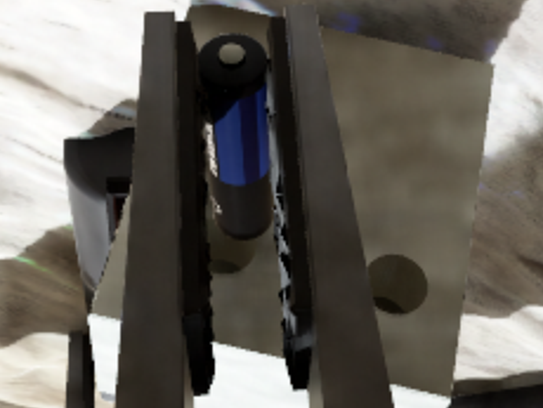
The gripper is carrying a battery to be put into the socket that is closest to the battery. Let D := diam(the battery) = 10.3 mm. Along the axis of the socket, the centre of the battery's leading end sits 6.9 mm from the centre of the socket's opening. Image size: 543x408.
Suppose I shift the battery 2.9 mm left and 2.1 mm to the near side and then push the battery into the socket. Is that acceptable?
Not yet. Swing the battery's rear end 6° right and 3° to the near side, pivoting on its leading end. Then make that move, and slide it straight in.
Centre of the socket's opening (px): (223, 244)
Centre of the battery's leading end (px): (244, 217)
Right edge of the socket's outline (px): (256, 248)
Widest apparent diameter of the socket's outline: 65 px
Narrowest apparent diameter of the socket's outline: 58 px
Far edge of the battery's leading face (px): (247, 191)
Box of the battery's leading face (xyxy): [214, 191, 274, 243]
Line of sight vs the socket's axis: 26°
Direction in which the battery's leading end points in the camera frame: [0.03, 0.58, 0.81]
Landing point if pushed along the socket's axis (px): (241, 235)
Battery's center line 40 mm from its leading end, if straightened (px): (261, 85)
